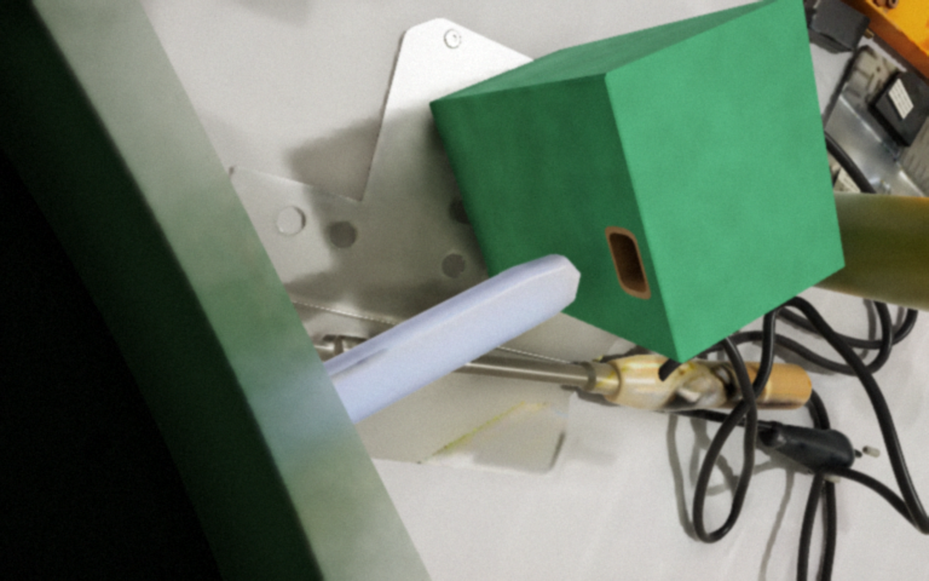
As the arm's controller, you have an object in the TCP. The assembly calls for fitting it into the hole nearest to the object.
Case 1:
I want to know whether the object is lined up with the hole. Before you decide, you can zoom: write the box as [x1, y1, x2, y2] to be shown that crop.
[340, 60, 660, 380]
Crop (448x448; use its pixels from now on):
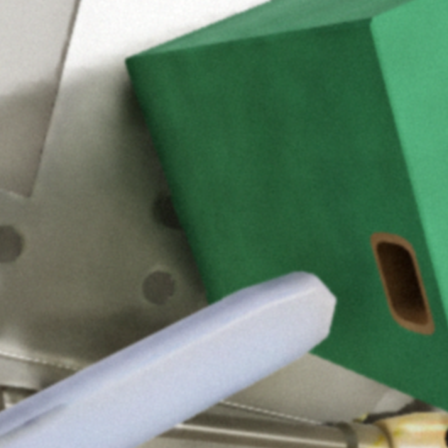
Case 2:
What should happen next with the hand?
Move the object 5 mm toward the bottom of the picture and 8 mm toward the viewer. Then slide it straight in.
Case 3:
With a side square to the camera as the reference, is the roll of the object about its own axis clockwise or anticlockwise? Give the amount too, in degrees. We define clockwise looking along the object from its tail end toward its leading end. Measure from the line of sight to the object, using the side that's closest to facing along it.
22° clockwise
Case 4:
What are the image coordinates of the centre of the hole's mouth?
[402, 283]
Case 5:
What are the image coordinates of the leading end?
[326, 291]
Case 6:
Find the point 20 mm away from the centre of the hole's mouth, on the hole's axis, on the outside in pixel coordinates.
[299, 337]
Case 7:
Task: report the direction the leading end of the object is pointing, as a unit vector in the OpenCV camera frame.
[0.85, -0.44, 0.28]
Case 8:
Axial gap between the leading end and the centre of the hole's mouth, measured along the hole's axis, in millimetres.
8 mm
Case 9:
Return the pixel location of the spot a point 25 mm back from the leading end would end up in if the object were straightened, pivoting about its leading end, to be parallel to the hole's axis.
[198, 357]
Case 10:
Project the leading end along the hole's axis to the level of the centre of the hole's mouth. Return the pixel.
[366, 270]
